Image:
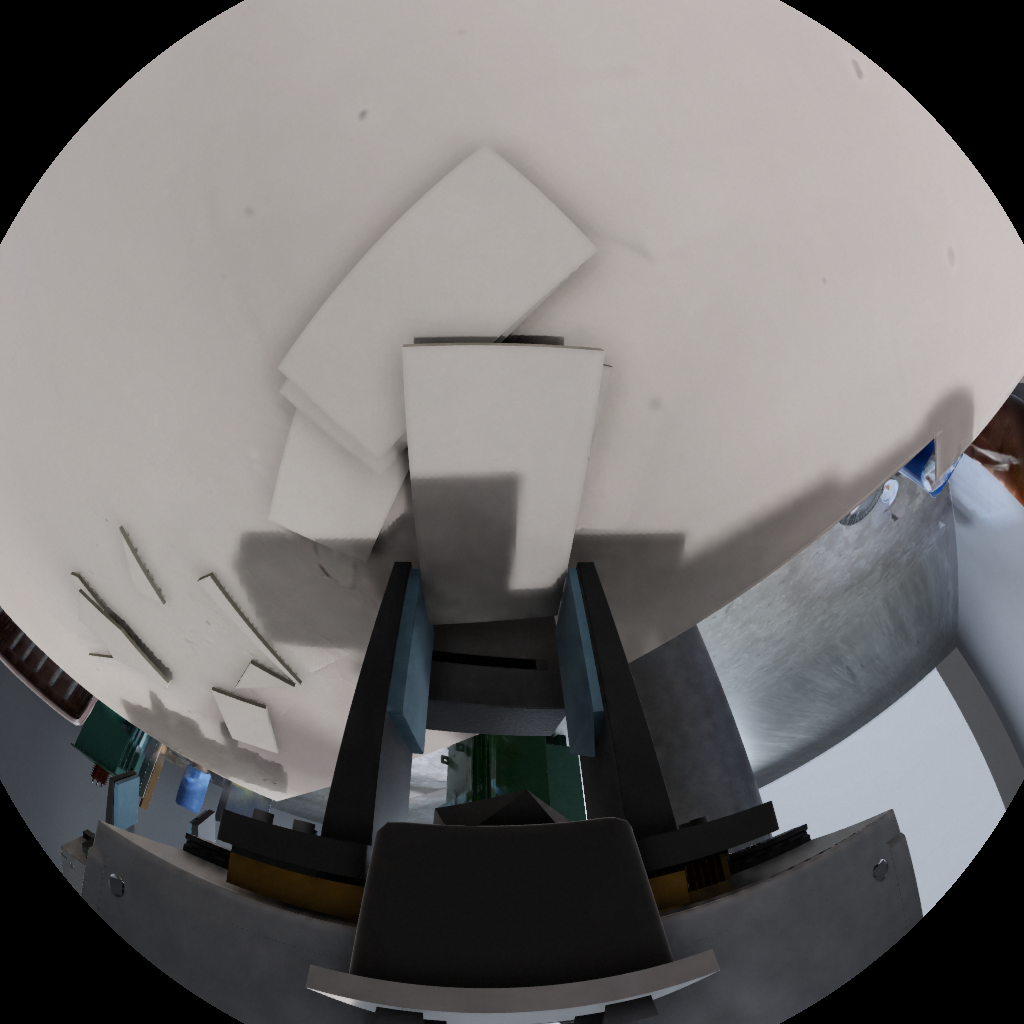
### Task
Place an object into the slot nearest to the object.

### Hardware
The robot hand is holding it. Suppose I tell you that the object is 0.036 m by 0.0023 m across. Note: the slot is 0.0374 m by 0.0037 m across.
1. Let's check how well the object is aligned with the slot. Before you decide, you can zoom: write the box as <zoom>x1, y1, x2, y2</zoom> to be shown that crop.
<zoom>250, 190, 810, 750</zoom>
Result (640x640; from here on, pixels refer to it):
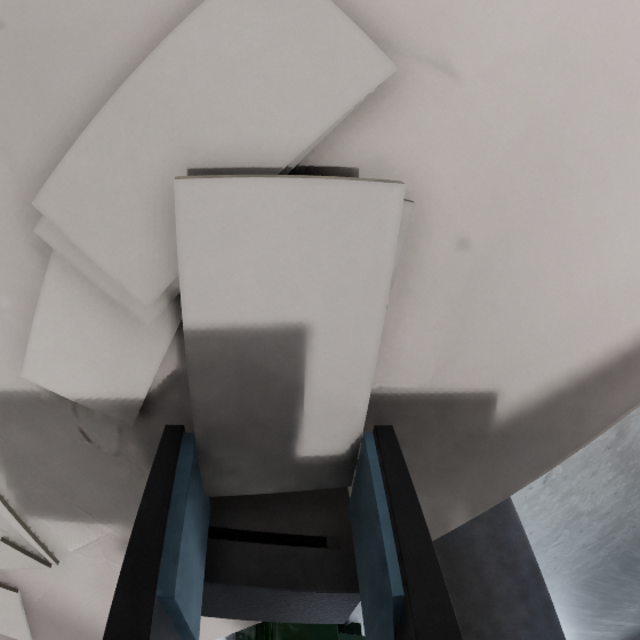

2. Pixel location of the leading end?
(278, 489)

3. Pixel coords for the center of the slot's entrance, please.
(256, 537)

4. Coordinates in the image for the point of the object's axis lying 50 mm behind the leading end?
(286, 302)

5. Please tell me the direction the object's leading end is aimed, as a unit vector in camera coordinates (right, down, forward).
[-0.06, 0.81, 0.58]

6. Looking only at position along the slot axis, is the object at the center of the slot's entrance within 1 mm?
no

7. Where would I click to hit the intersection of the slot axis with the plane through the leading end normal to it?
(265, 501)

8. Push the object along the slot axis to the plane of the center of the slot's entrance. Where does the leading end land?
(268, 525)

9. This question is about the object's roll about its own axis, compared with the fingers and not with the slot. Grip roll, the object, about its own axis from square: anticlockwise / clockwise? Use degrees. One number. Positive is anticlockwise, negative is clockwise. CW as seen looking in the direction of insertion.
6

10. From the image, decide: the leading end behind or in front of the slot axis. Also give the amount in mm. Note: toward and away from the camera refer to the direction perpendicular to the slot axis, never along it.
behind, 4.7 mm

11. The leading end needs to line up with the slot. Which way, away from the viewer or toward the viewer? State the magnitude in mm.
toward, 4.7 mm

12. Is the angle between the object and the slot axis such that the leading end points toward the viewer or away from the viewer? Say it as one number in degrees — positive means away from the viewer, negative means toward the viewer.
3

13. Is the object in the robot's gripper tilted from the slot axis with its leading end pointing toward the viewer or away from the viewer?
away

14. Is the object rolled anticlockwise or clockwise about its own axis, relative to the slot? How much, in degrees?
anticlockwise, 6°

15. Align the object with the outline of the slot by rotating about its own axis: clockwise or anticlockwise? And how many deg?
clockwise, 6°
